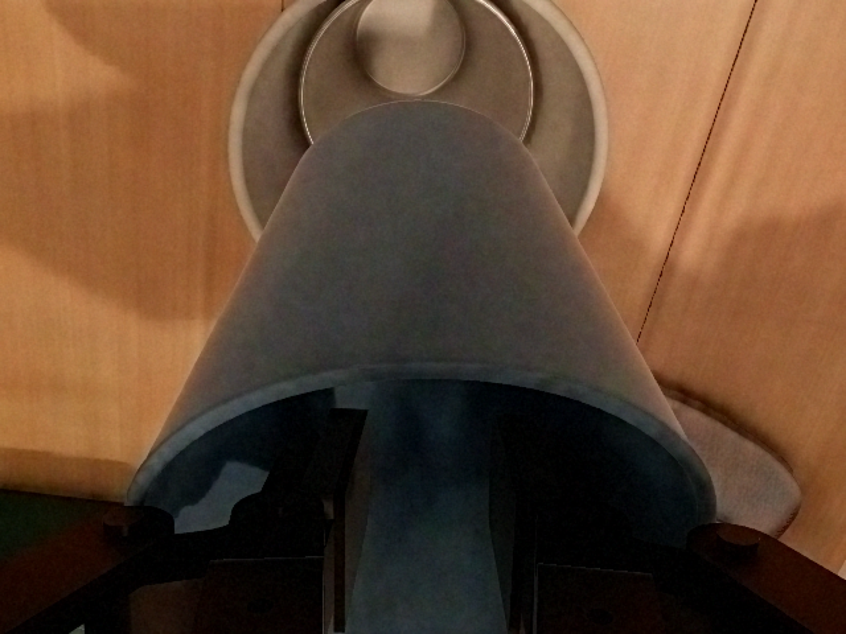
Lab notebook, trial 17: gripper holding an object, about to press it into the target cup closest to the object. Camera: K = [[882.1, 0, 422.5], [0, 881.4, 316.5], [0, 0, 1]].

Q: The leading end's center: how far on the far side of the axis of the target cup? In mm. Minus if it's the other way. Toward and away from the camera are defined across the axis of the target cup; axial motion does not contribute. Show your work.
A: Leading end at (416,203), target cup at (419,163)
Gap along the axis ≈ 33.0 mm
Pushed straight in, it lands at (413,144)
Its miss has a component of 19.9 px toward the camera
Scale that way ≈ 3.96 px/mm
Offset = 19.9 / 3.96 = 5.0 mm
Answer: -5.0

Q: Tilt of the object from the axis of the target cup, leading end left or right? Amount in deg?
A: right, 2°

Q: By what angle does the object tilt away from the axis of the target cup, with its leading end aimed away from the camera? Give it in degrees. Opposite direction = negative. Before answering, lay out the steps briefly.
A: Leading end at (416,203)
50 mm back along its center line: (418,393)
If it were straight, that would be at (424,338)
The difference has a component of 59.0 px away from the camera
At about 5.03 px/mm, that's 59.0 / 5.03 = 11.7 mm
Its back end leans asin(11.7 / 50) = 14° that way, so its leading end points toward the camera
Answer: -14
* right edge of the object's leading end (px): (540,197)
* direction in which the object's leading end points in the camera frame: [-0.01, -0.72, 0.69]
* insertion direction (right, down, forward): [-0.03, -0.54, 0.84]
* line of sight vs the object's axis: 39°
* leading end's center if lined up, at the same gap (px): (423,224)
